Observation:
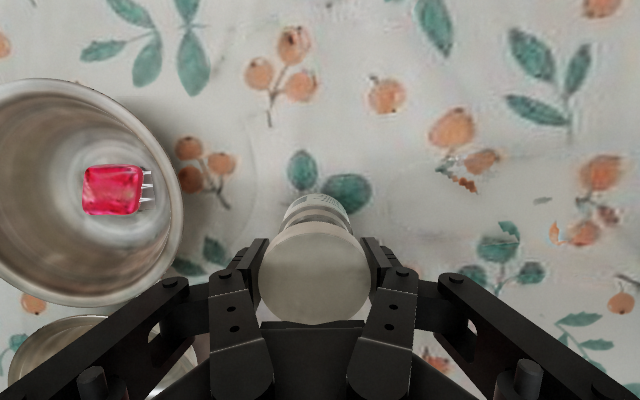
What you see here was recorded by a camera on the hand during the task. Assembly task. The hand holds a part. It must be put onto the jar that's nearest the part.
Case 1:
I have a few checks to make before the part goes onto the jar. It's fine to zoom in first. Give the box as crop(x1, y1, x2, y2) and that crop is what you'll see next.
crop(210, 180, 380, 350)
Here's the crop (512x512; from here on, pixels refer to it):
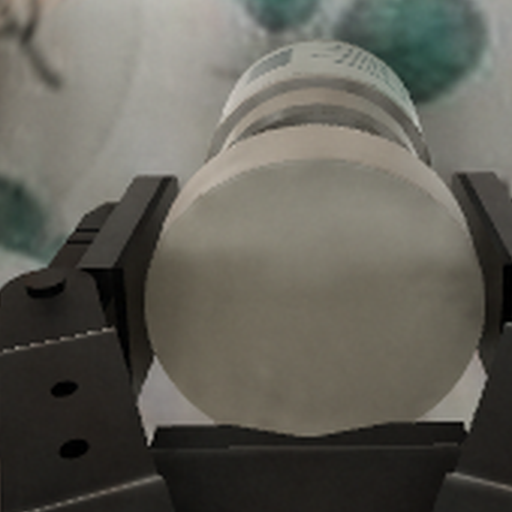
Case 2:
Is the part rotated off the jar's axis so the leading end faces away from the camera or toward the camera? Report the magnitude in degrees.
Toward, 5 degrees
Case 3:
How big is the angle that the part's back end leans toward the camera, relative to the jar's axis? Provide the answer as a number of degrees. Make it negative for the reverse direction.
-5
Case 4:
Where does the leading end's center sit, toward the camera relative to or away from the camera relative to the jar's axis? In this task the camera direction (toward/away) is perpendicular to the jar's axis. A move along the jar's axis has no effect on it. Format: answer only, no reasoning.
Toward
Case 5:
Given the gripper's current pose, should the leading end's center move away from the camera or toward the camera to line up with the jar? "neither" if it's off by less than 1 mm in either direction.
Away
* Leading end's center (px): (315, 269)
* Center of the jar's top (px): (317, 209)
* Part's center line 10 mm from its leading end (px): (315, 305)
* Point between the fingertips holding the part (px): (316, 232)
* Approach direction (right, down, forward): [0.00, -0.23, 0.97]
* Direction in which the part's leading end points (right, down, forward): [-0.01, -0.31, 0.95]
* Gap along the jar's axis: 28.4 mm
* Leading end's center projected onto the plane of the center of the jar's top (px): (317, 200)
